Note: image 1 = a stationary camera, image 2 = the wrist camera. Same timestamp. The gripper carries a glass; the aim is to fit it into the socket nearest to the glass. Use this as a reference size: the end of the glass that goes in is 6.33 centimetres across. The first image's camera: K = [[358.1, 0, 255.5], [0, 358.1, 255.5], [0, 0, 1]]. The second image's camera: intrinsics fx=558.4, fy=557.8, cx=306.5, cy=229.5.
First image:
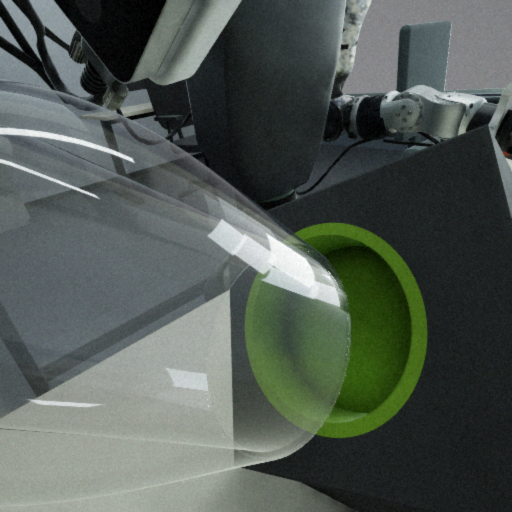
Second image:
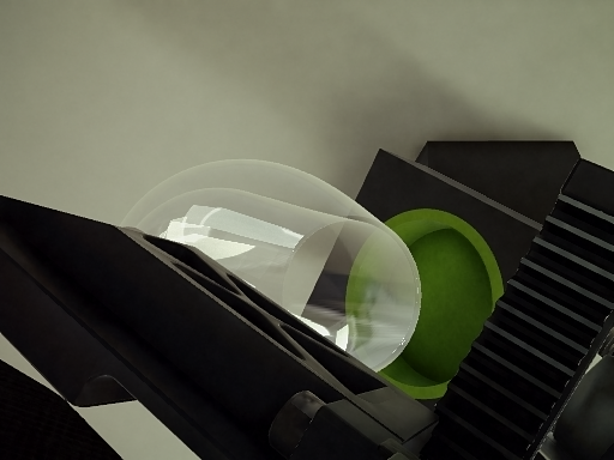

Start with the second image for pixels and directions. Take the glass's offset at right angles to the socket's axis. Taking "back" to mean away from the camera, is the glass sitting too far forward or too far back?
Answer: too far back
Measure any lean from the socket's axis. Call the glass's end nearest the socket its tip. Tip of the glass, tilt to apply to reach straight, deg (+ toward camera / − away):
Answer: 13°
